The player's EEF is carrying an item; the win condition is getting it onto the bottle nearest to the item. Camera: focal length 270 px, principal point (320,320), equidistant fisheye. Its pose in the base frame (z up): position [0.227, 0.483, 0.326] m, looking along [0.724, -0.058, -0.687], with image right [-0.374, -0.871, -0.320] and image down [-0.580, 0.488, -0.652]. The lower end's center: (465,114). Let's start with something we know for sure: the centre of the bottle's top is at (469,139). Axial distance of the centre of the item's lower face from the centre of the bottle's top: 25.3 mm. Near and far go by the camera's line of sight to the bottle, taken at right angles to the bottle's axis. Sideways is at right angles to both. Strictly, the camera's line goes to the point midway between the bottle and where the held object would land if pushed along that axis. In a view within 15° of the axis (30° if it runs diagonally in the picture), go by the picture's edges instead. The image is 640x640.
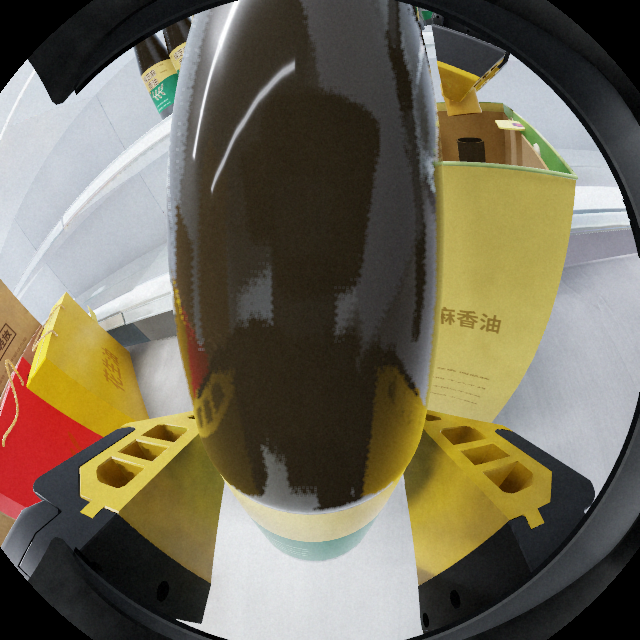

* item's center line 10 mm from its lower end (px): (462,104)
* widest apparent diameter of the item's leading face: 34 px
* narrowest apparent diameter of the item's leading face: 1 px
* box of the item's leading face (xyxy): [448, 112, 482, 116]
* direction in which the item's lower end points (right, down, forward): [0.33, 0.78, 0.53]
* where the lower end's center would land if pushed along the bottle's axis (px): (468,138)
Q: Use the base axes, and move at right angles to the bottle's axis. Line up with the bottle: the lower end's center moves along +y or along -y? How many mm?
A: 3.1 mm +y
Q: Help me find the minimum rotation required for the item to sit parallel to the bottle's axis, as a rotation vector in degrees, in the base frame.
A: [-4, -11, 0]
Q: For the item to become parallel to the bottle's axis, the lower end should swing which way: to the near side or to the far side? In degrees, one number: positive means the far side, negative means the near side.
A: 10
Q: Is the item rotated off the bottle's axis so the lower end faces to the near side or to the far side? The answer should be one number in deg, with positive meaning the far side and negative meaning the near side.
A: -10
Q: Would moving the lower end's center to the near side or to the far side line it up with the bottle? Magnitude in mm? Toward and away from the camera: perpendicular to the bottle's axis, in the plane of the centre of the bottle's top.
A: Can't tell exactly from this view: probably between 9.0 mm to the near side and 10.0 mm to the far side. A closer look or another angle would help.
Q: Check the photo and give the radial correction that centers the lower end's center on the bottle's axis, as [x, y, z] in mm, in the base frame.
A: [-4.2, 3.1, 0.0]
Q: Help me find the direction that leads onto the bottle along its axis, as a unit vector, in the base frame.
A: [0.00, 0.00, -1.00]
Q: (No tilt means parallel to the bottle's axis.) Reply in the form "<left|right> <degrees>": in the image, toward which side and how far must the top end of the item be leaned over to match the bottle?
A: right 6
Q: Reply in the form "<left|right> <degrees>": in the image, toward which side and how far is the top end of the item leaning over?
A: left 6
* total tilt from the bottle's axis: 12 deg
